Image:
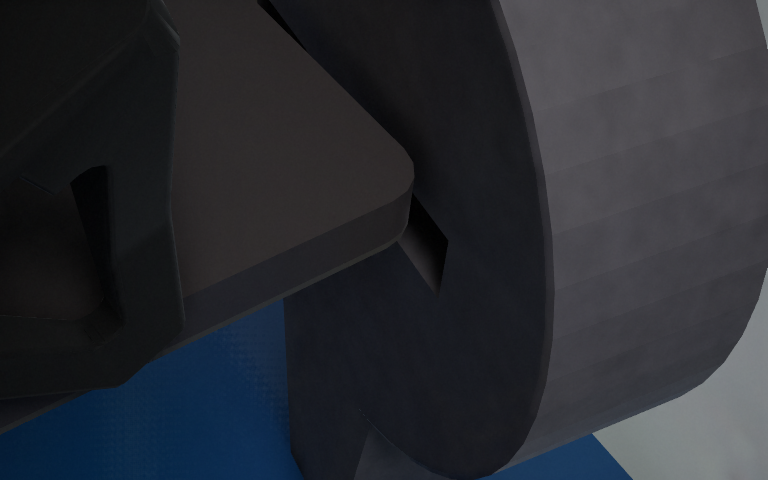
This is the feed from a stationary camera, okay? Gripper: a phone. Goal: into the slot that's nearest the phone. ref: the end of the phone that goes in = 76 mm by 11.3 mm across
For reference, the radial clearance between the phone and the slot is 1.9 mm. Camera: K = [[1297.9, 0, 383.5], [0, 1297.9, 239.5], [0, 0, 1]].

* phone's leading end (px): (306, 77)
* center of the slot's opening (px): (341, 130)
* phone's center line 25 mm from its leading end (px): (187, 124)
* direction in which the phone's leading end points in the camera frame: [0.80, -0.38, 0.45]
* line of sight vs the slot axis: 68°
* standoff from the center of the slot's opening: 8 mm
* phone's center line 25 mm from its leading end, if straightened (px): (178, 111)
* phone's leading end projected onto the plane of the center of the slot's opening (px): (344, 67)
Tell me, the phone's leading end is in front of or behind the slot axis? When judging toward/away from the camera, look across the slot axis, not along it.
in front
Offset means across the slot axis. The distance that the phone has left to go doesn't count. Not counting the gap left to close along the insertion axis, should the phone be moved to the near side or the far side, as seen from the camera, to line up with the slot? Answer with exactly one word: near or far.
far
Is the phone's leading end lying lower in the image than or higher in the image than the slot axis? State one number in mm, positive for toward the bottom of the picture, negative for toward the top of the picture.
-11
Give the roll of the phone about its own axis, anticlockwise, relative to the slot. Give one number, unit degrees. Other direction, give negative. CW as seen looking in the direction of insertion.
-1
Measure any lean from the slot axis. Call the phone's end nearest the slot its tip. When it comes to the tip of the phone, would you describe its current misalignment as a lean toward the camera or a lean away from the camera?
Away
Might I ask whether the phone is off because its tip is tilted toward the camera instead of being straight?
No
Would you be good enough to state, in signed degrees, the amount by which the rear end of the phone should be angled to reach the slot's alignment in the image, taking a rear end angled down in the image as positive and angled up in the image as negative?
-6°
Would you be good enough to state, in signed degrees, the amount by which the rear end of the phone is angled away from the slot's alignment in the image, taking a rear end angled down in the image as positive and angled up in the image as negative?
+6°
